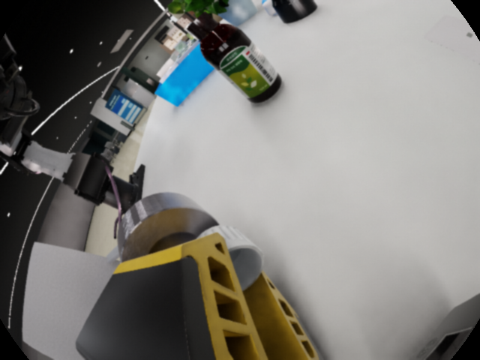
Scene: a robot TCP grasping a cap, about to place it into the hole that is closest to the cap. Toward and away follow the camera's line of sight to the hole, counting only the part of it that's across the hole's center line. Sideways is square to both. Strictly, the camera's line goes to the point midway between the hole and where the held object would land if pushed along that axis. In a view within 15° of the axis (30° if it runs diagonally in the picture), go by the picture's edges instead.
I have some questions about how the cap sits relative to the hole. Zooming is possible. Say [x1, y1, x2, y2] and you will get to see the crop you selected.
[110, 150, 290, 330]
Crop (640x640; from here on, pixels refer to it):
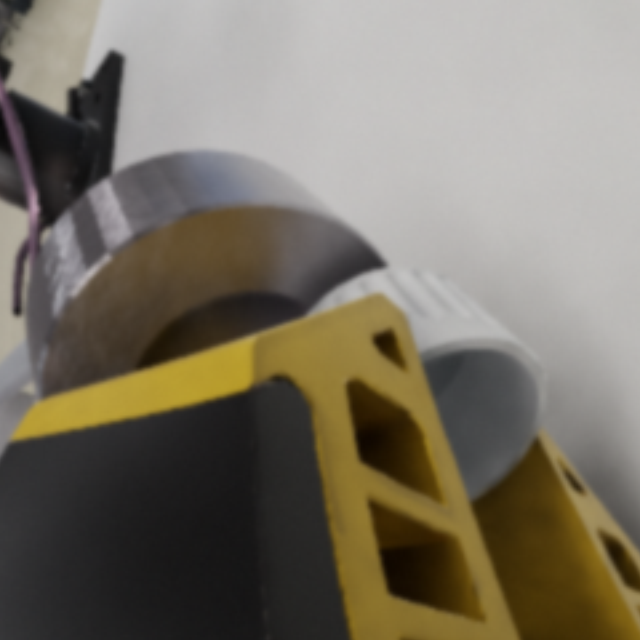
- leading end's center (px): (381, 351)
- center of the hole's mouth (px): (238, 387)
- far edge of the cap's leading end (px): (421, 408)
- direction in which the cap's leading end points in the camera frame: [-0.47, -0.25, 0.85]
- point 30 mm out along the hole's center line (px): (343, 541)
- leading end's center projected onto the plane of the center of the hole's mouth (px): (367, 337)
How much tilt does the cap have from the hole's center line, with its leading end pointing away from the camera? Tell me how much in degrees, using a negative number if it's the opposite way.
4.8
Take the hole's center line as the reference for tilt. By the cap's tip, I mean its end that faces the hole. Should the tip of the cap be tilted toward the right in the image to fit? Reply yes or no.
no
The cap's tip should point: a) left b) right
a
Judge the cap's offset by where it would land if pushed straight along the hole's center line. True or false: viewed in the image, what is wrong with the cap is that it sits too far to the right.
True
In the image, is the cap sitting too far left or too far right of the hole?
Right
